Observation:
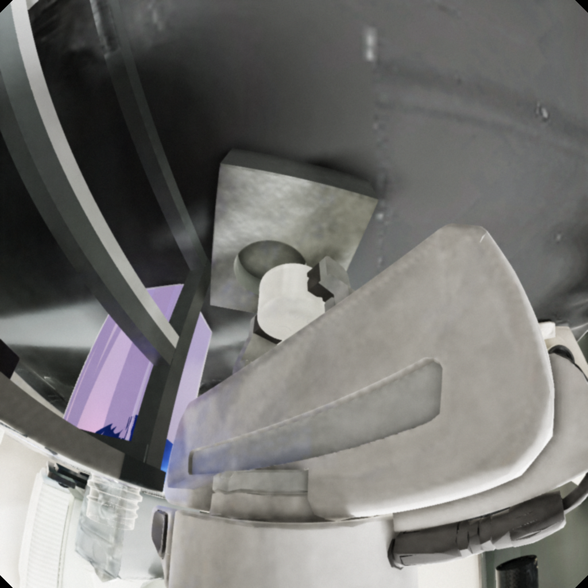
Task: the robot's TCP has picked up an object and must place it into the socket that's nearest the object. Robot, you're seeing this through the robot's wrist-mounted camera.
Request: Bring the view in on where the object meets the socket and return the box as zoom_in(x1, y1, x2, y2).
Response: zoom_in(170, 190, 380, 400)
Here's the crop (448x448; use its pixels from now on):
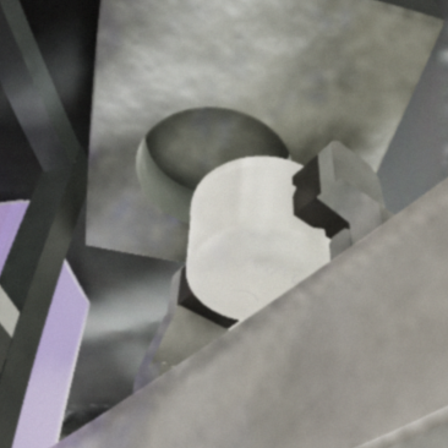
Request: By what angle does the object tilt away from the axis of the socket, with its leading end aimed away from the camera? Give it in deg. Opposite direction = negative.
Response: 0
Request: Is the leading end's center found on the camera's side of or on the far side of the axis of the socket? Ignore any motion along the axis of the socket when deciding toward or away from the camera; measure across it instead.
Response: Far side
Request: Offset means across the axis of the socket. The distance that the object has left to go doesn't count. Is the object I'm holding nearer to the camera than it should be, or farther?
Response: It's farther than it should be.
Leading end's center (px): (262, 211)
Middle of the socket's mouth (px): (213, 172)
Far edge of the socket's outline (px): (211, 228)
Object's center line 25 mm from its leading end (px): (261, 279)
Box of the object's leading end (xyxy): [191, 155, 333, 259]
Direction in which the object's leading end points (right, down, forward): [0.01, -0.70, 0.71]
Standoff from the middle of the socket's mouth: 6.6 mm
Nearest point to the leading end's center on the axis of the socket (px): (211, 188)
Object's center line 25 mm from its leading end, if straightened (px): (260, 279)
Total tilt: 0 deg
